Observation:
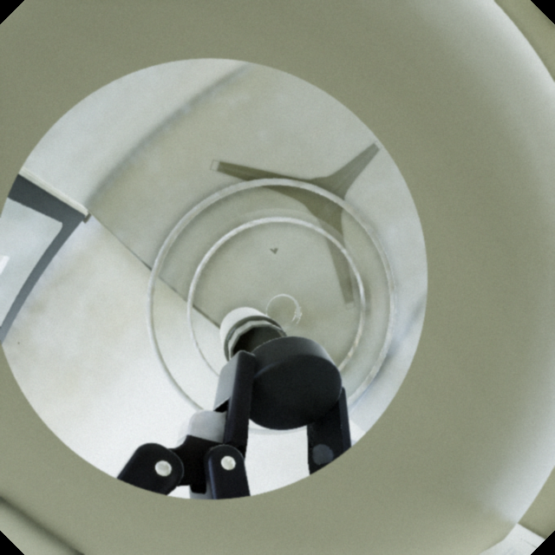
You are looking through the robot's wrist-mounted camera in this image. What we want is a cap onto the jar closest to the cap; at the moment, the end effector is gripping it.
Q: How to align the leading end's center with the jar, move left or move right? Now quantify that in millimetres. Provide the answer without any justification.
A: 3.8 mm left
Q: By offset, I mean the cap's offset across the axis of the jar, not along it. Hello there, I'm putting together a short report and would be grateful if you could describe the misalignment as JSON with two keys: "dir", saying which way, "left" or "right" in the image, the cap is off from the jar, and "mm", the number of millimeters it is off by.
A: {"dir": "right", "mm": 3.8}
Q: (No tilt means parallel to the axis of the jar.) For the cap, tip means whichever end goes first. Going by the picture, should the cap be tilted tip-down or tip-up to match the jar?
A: tip-down
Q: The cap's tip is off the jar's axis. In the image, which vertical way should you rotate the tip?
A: Down
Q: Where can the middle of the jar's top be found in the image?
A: (262, 355)
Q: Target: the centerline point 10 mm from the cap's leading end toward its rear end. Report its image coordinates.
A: (290, 388)
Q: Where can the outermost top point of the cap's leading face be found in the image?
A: (289, 334)
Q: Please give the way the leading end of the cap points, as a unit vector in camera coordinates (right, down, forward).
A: [-0.20, -0.30, 0.93]
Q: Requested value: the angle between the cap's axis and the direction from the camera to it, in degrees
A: 41
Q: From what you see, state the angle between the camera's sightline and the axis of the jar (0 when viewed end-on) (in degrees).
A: 20
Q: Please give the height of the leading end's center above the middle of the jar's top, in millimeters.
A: 33.0
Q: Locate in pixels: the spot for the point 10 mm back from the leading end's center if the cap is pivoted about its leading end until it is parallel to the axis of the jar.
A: (291, 382)
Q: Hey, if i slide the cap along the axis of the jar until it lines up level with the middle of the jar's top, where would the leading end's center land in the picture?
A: (268, 354)
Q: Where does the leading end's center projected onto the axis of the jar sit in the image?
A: (276, 374)
